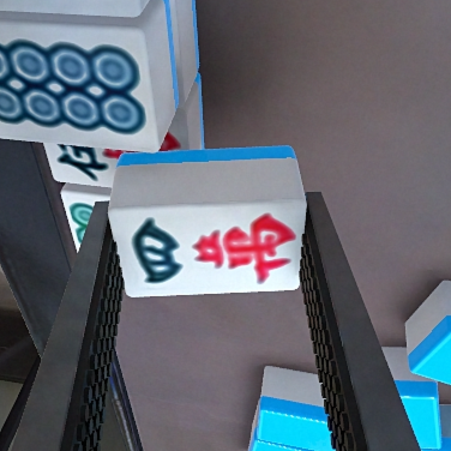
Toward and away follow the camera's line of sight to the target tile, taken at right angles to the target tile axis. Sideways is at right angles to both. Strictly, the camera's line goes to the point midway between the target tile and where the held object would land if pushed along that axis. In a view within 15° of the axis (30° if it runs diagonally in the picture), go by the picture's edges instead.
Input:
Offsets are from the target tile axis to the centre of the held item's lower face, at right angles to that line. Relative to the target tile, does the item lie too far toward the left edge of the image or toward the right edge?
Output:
It lies too far toward the right edge.
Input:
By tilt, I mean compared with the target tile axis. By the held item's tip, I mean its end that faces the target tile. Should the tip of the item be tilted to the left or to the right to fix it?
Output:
The tip should be tilted to the right.
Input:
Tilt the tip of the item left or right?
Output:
Right
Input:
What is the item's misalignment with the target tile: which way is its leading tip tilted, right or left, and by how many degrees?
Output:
Left, 11 degrees
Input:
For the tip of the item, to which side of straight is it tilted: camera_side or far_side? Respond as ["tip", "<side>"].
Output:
["tip", "far_side"]
